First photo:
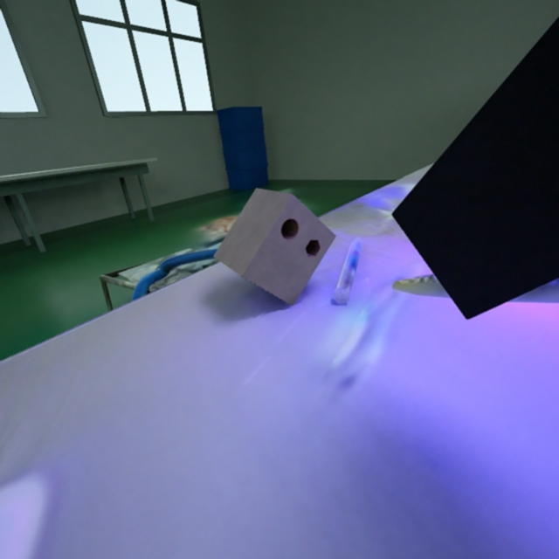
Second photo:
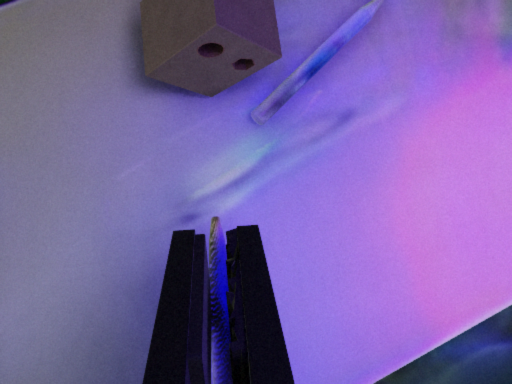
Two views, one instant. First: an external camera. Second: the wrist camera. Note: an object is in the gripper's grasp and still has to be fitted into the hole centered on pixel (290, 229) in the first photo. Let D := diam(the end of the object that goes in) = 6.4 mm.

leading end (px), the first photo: [394, 286]
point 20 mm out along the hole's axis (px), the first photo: [316, 237]
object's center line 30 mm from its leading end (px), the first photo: [500, 284]
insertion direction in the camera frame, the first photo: [-0.53, -0.31, 0.79]
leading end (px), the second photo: [215, 217]
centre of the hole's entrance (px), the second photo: [210, 50]
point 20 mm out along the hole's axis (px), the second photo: [216, 97]
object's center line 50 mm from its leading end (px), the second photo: [225, 360]
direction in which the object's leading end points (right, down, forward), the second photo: [-0.11, -0.82, 0.56]
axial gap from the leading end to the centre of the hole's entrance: 0.0645 m
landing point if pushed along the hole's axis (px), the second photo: [198, 58]
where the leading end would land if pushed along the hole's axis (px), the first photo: [281, 241]

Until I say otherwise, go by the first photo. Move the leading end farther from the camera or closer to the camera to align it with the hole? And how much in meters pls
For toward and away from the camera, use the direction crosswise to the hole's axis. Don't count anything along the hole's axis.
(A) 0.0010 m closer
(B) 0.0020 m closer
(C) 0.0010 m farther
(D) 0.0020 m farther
D

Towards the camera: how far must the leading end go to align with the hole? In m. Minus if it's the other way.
-0.0020

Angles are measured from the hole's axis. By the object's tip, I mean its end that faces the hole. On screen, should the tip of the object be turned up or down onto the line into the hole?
up

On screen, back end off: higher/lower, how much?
Higher, 18°

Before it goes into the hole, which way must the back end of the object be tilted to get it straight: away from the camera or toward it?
The back end must be tilted 12° away from the camera.
